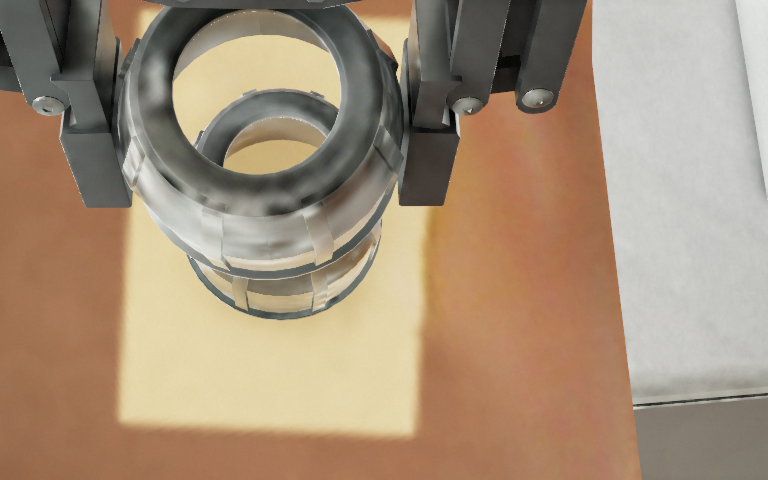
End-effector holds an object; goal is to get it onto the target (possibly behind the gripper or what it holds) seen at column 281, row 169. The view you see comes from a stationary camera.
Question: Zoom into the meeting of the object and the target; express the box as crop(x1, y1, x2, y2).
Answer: crop(40, 0, 460, 420)
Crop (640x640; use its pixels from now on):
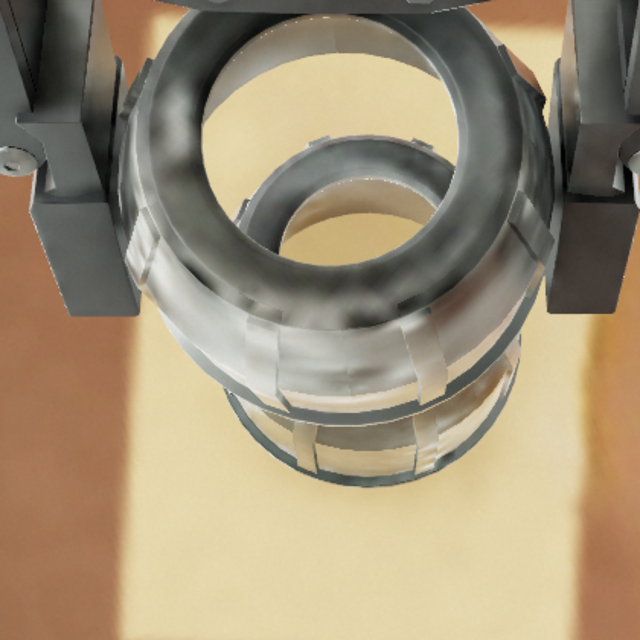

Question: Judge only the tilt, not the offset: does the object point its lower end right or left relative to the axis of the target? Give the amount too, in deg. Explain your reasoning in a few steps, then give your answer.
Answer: Lower end at [346, 223]
30 mm back along its center line: [336, 171]
If it were straight, that would be at [342, 136]
The difference has a component of 6.8 px left
At about 10.25 px/mm, that's 6.8 / 10.25 = 0.7 mm
Its rear end leans asin(0.7 / 30) = 1° that way, so its lower end points right
Final answer: Right, 1°

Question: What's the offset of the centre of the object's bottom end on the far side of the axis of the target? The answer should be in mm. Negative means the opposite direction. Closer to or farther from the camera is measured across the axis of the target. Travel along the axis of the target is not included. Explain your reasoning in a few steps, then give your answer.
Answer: Lower end at [346, 223], target at [368, 258]
Gap along the axis ≈ 23.7 mm
Pushed straight on, it lands at [348, 276]
Its miss has a component of 17.5 px to the near side
Scale that way ≈ 7.55 px/mm
Offset = 17.5 / 7.55 = 2.3 mm
Final answer: -2.3

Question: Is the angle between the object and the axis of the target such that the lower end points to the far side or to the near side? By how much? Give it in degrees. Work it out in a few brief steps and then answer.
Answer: If it were straight, the object would be seen about 17° from end-on
It's seen about 10° from end-on
Its rear end leans 17 - 10 = 7° to the near side, so its lower end points to the far side
Final answer: Far side, 7°

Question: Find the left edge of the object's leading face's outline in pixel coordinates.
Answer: [140, 227]

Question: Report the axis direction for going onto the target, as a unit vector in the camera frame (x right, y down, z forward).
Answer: [-0.09, 0.21, 0.97]

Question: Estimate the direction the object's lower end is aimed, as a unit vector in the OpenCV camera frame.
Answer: [-0.07, 0.09, 0.99]
